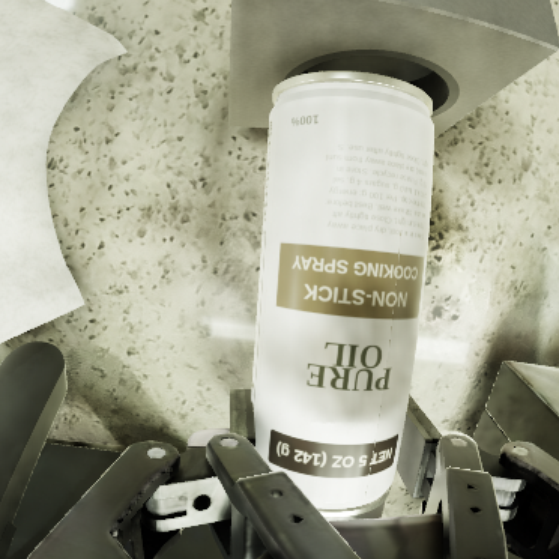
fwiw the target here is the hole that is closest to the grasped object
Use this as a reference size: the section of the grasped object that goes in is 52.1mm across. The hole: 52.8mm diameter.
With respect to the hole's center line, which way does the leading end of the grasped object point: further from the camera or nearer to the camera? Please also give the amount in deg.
6 degrees nearer
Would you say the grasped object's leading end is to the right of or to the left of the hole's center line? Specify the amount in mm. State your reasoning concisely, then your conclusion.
Leading end at [352, 99], hole at [370, 93]
Gap along the axis ≈ 5.6 mm
Pushed straight in, it lands at [352, 84]
Its miss has a component of 18.0 px to the left
Scale that way ≈ 3.03 px/mm
Offset = 18.0 / 3.03 = 5.9 mm
Final answer: 5.9 mm left
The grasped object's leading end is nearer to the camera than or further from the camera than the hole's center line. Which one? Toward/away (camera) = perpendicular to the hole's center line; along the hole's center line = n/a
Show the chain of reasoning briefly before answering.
Leading end at [352, 99], hole at [370, 93]
Gap along the axis ≈ 5.6 mm
Pushed straight in, it lands at [352, 84]
Its miss has a component of 9.0 px nearer to the camera
Scale that way ≈ 1.29 px/mm
Offset = 9.0 / 1.29 = 7.0 mm
Final answer: nearer
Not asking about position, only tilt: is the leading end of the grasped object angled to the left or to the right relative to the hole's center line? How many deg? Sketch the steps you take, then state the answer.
Leading end at [352, 99]
50 mm back along its center line: [343, 251]
If it were straight, that would be at [352, 251]
The difference has a component of 8.9 px to the left
At about 3.23 px/mm, that's 8.9 / 3.23 = 2.8 mm
Its tail end leans asin(2.8 / 50) = 3° that way, so its leading end points to the right
Final answer: 3 degrees right
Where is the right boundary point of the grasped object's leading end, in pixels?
[432, 106]
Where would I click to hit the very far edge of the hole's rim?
[370, 122]
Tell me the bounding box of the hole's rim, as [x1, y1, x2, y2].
[292, 55, 449, 121]
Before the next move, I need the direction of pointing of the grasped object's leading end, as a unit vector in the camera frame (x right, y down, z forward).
[0.06, -0.97, -0.22]
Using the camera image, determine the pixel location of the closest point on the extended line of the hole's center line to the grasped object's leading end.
[371, 108]
